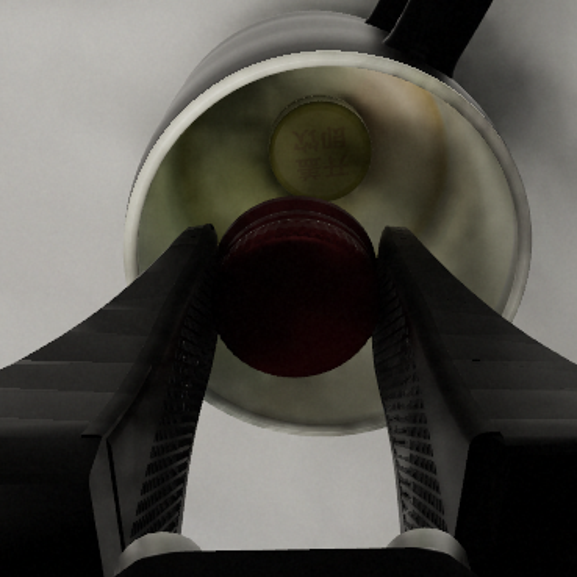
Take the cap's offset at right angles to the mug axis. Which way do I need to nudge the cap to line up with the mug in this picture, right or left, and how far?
Right, 7.1 mm

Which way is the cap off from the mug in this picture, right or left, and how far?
Left, 7.1 mm

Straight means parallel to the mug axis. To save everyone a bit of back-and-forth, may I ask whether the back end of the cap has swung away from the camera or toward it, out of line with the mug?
Away
